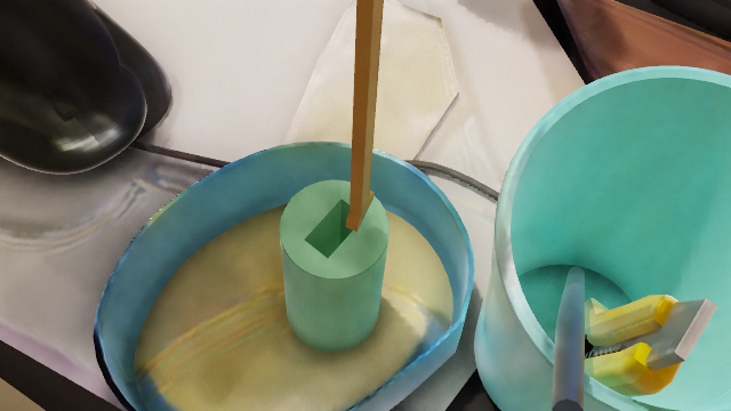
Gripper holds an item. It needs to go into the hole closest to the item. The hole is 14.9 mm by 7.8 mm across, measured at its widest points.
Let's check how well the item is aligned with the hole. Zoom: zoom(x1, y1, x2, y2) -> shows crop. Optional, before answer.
zoom(280, 130, 440, 290)
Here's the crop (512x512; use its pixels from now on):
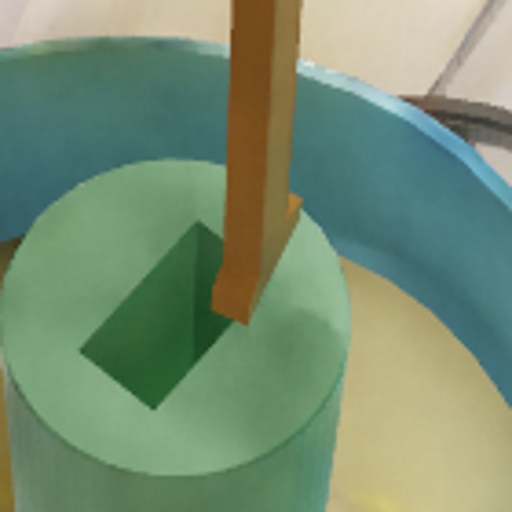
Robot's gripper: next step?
Twist the item 14.7 degrees clockwise, as seen from its top. Shift the item 6.0 mm to the left. Then push it straight in.
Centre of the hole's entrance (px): [175, 313]
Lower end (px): [256, 264]
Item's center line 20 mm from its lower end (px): [263, 139]
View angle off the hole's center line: 24.4 degrees
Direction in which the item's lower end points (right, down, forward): [-0.03, 0.44, 0.90]
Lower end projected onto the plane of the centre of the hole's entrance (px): [251, 326]
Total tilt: 0.6 degrees
